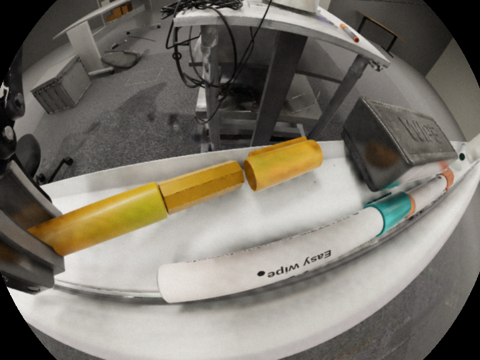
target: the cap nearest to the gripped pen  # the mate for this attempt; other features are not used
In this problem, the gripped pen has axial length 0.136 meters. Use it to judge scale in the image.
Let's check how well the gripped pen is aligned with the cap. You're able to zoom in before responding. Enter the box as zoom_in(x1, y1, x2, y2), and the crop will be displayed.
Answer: zoom_in(150, 110, 310, 270)
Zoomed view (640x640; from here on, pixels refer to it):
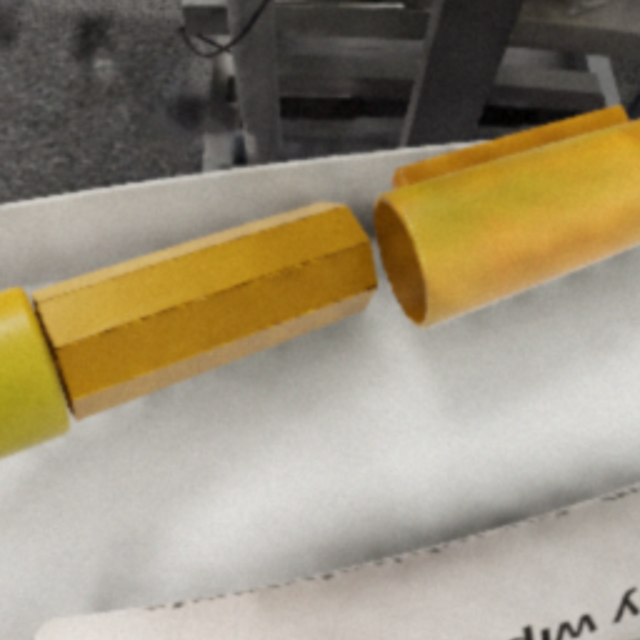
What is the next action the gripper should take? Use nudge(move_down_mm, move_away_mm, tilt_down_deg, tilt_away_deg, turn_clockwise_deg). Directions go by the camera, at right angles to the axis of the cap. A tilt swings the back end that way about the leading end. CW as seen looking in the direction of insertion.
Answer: nudge(2.9, -4.1, -1, 18, 0)
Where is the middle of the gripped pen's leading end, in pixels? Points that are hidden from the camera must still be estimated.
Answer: (343, 255)
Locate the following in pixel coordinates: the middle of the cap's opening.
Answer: (399, 263)
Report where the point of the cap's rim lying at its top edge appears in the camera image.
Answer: (379, 201)
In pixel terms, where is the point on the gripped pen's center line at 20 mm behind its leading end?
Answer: (188, 309)
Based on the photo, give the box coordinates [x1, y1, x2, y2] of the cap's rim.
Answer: [374, 201, 427, 323]
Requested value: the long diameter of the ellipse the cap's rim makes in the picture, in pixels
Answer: 128
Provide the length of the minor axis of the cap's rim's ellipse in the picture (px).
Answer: 34
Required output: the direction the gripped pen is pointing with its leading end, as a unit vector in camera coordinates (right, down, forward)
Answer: [0.82, -0.30, 0.49]
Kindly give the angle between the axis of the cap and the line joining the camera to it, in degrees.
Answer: 75
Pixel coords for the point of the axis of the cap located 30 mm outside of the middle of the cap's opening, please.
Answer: (146, 347)
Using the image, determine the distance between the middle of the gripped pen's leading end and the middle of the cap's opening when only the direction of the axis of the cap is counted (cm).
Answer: 0.51
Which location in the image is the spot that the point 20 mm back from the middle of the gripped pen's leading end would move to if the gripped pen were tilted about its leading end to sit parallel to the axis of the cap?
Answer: (181, 308)
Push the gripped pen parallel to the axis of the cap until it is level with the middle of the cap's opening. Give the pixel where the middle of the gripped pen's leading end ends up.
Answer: (383, 242)
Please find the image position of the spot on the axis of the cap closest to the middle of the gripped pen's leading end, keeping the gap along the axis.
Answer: (358, 277)
